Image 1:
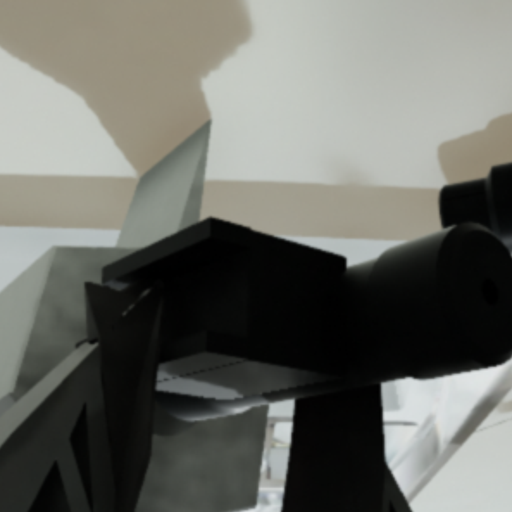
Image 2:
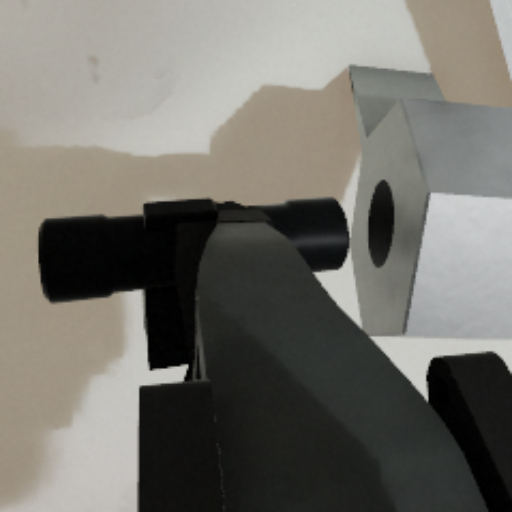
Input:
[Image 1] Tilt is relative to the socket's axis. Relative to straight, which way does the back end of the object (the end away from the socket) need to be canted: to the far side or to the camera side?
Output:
Far side

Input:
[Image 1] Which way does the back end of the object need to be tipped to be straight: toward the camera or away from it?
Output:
The back end needs to be tipped away from the camera.

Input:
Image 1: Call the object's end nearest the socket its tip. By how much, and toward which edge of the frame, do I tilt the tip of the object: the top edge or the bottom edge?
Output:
8.4° toward the bottom edge

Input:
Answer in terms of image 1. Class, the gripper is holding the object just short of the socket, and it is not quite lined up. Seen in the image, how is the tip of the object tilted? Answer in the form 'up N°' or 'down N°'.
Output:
up 8.4°

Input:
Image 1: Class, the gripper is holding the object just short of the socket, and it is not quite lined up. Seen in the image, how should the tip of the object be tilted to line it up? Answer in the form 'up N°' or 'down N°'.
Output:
down 8.4°

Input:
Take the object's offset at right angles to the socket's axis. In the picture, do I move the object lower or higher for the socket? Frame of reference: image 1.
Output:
Move it higher in the picture.

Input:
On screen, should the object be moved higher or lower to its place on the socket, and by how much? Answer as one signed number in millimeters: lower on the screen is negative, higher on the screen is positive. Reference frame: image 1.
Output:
+0.8 mm

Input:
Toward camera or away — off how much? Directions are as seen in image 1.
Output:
2.8 mm toward the camera.
